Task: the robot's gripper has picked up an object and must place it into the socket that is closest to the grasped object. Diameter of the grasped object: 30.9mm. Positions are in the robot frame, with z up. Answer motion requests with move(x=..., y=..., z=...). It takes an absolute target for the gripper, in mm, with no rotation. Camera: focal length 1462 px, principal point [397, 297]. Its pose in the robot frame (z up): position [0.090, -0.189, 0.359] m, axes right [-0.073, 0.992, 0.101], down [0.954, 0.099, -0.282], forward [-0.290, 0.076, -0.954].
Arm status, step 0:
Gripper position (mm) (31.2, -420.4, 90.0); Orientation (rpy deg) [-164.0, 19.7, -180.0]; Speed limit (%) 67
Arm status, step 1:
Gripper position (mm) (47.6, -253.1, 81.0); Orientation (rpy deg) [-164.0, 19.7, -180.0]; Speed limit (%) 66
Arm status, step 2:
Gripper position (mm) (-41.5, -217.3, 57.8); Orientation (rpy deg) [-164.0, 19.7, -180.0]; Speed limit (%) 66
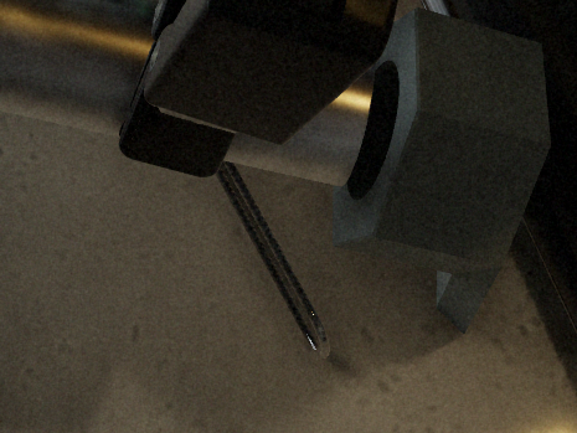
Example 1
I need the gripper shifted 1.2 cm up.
move(x=-41.5, y=-217.3, z=69.8)
